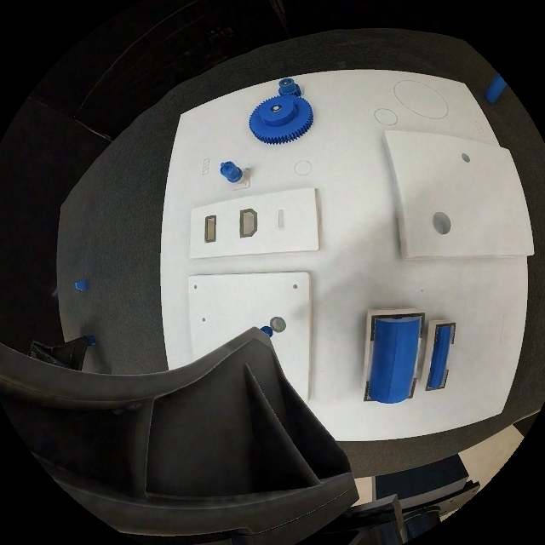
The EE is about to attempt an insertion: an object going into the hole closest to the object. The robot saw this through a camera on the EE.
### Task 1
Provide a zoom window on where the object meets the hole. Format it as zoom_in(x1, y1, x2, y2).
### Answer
zoom_in(230, 290, 330, 390)
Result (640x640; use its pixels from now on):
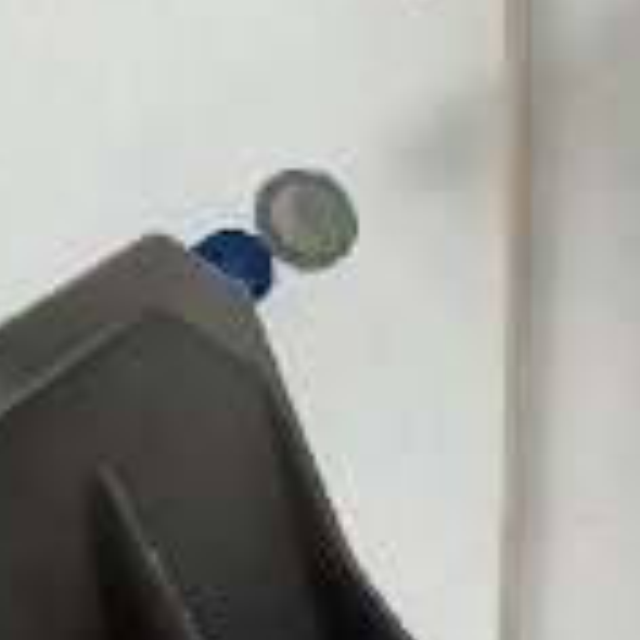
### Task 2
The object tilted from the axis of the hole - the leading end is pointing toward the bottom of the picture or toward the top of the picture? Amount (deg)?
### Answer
Unclear from this view: probably between 6° up and 45° down. A closer look or another angle would help.
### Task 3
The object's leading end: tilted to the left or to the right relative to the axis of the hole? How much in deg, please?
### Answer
Hard to tell from this view: somewhere between 14° left and 37° right. I'd look again from closer, or from another side.
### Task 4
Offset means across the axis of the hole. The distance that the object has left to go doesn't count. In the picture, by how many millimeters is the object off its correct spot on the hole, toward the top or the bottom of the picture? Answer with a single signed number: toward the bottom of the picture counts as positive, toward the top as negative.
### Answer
-2 mm
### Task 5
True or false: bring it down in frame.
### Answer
True
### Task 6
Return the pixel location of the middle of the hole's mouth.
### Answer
(304, 220)
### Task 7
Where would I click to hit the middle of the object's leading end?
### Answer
(236, 267)
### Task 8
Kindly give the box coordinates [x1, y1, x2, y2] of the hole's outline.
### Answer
[269, 184, 340, 256]
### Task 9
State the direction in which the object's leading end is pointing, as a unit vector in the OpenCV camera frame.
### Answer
[0.32, 0.02, 0.95]
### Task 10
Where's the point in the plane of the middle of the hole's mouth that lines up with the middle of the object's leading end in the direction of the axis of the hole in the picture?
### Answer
(317, 206)
